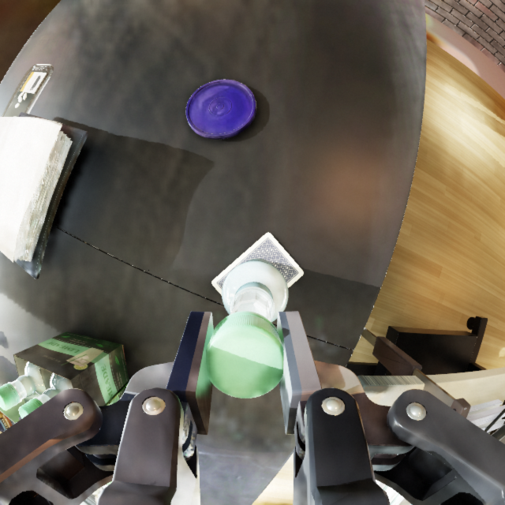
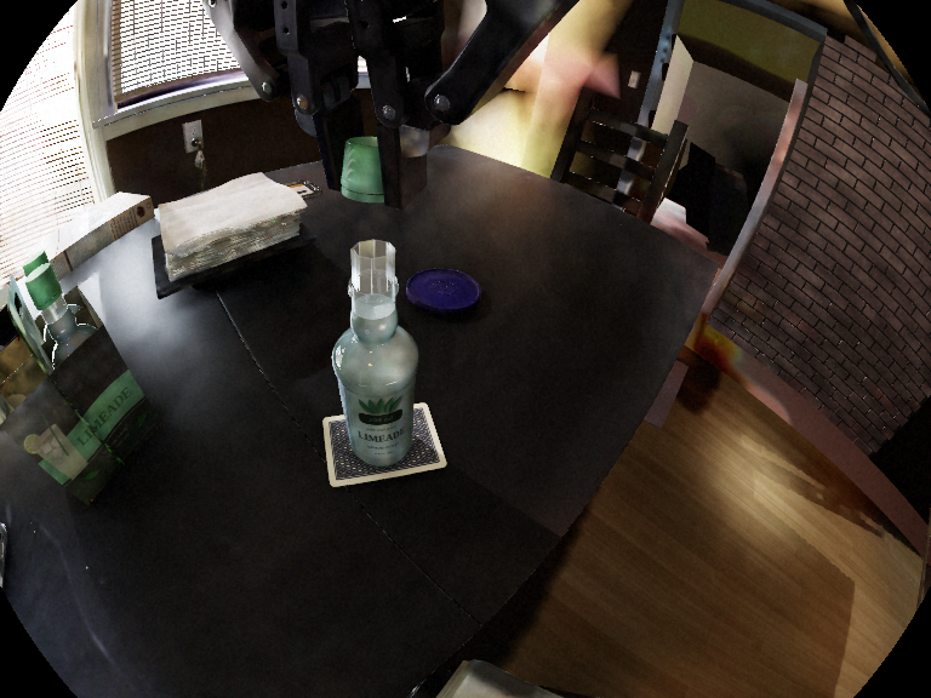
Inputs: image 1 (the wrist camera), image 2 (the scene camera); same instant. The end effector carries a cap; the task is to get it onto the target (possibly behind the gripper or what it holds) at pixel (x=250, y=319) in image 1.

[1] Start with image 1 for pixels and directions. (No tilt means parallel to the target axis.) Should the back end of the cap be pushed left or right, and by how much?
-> Left, 3°
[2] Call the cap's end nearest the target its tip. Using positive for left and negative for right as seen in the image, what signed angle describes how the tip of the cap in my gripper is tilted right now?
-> 3°
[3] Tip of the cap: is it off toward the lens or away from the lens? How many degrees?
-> Away from the lens, 3°
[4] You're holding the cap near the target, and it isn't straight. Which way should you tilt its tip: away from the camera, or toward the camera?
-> toward
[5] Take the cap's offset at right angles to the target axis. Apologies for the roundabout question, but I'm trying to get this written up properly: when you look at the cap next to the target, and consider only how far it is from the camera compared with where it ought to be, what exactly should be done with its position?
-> Move it closer to the camera
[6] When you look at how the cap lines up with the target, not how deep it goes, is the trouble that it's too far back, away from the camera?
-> Yes
